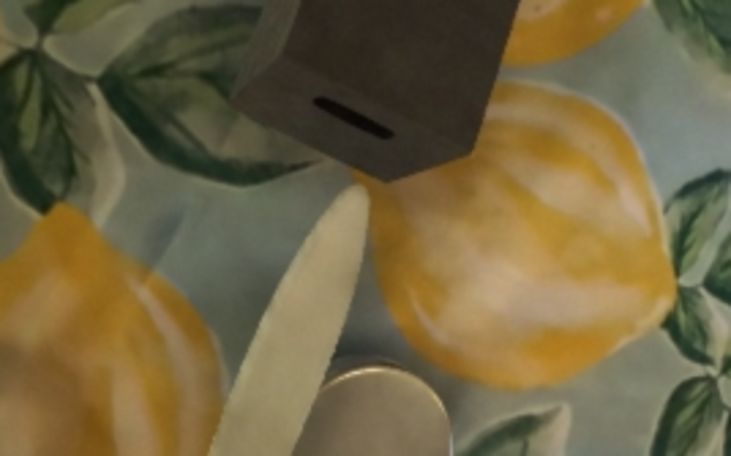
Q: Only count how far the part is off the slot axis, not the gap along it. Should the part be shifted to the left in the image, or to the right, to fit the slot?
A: It should be shifted to the left.
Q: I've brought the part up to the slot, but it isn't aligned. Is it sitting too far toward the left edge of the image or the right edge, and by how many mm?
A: The right edge, 4.1 mm
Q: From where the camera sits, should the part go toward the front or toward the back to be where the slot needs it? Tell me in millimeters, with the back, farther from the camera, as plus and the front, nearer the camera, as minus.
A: -4.1 mm
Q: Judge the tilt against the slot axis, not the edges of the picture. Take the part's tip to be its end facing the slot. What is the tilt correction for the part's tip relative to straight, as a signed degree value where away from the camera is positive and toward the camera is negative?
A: +10°
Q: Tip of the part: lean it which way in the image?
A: Left
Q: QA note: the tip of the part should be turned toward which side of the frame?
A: Left
